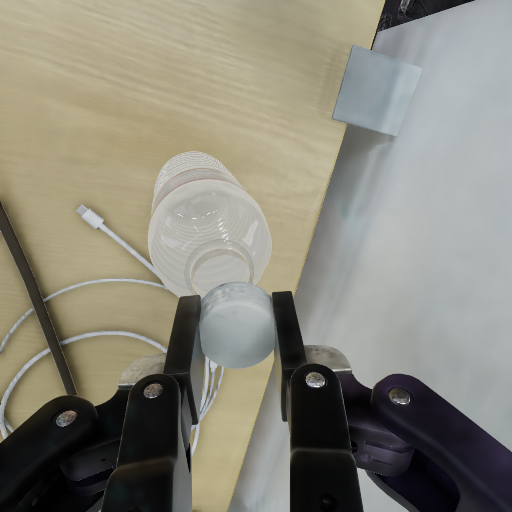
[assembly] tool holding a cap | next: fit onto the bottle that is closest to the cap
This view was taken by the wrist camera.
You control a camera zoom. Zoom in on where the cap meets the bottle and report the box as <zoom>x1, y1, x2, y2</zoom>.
<zoom>150, 200, 320, 370</zoom>
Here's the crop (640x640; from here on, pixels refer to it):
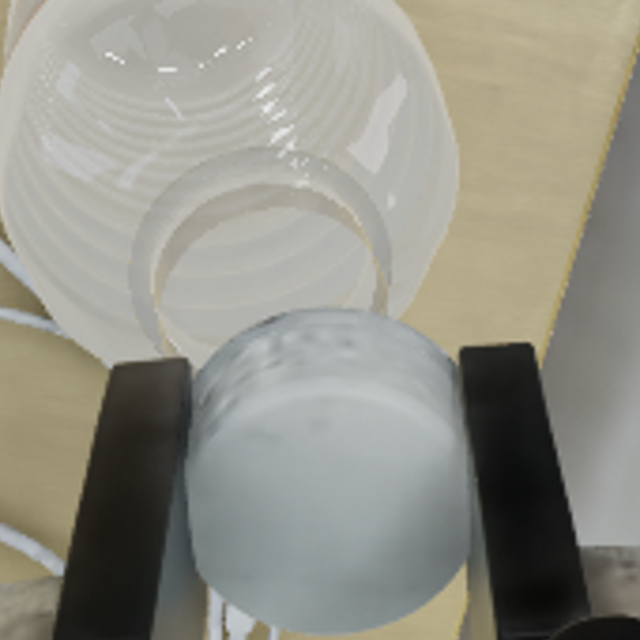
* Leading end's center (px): (329,442)
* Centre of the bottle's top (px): (266,286)
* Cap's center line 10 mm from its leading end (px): (330,503)
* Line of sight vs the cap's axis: 31°
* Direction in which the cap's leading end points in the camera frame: [-0.05, -0.38, 0.92]
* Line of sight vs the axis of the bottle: 26°
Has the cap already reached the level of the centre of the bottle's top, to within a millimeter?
No
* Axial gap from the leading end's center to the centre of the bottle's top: 31.7 mm
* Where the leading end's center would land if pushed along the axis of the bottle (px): (283,299)
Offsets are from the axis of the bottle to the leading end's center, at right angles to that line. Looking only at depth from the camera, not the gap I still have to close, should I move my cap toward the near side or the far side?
Toward the near side.
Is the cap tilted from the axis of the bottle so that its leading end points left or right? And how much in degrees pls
Right, 9°
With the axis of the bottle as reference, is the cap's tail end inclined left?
Yes
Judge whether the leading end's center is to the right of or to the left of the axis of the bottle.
Right
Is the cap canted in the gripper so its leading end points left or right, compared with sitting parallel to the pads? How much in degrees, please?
Left, 1°
